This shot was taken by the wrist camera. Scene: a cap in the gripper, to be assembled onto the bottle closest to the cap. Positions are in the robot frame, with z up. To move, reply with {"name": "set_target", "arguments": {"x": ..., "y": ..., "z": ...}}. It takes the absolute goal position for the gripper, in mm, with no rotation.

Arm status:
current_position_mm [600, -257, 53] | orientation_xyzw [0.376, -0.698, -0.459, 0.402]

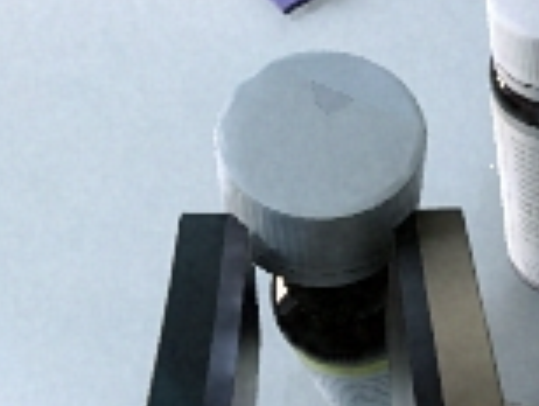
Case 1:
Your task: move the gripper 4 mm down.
{"name": "set_target", "arguments": {"x": 600, "y": -257, "z": 49}}

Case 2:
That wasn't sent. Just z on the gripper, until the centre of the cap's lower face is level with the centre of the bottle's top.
{"name": "set_target", "arguments": {"x": 600, "y": -257, "z": 36}}
